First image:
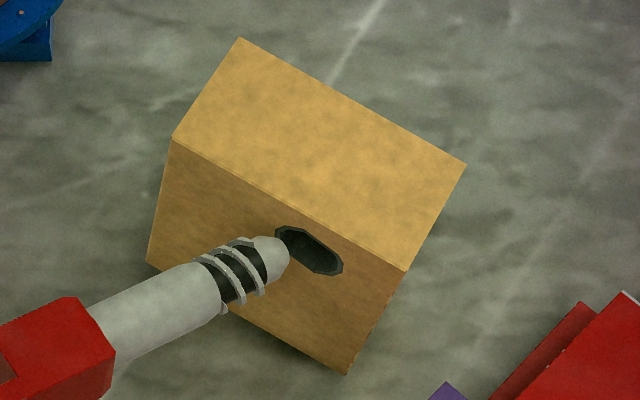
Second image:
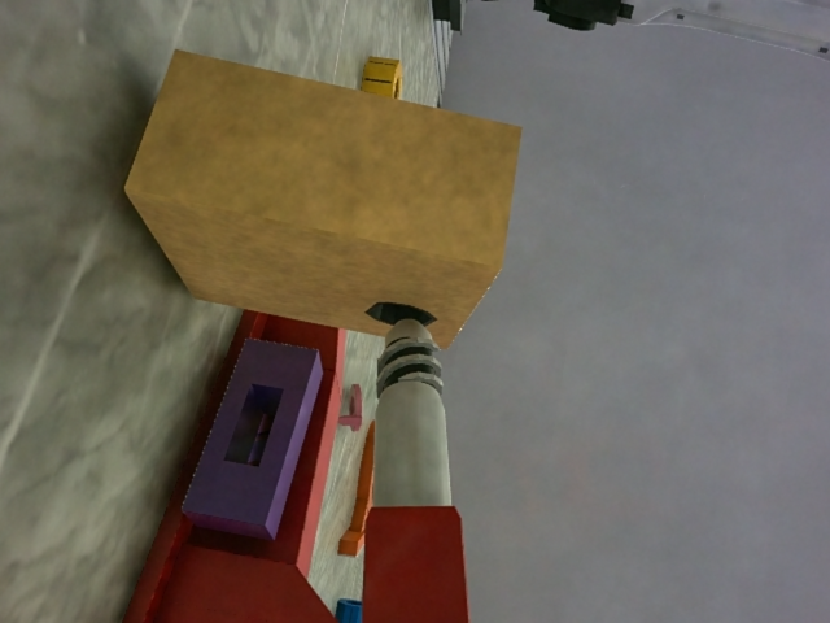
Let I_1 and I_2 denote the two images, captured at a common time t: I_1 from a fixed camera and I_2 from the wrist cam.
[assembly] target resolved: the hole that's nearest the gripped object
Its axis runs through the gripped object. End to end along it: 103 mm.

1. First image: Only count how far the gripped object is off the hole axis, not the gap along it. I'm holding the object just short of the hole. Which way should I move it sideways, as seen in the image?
Right.

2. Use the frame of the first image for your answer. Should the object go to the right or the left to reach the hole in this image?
The right

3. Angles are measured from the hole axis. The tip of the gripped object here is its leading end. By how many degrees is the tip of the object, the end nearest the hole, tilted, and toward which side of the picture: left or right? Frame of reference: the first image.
29° to the right

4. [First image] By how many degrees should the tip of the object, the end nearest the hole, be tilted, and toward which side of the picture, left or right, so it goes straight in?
29° to the left

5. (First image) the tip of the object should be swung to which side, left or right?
left

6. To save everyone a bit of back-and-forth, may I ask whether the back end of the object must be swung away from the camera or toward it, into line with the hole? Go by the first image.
Away

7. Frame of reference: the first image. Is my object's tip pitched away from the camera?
Yes.

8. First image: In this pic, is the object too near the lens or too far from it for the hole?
Too near
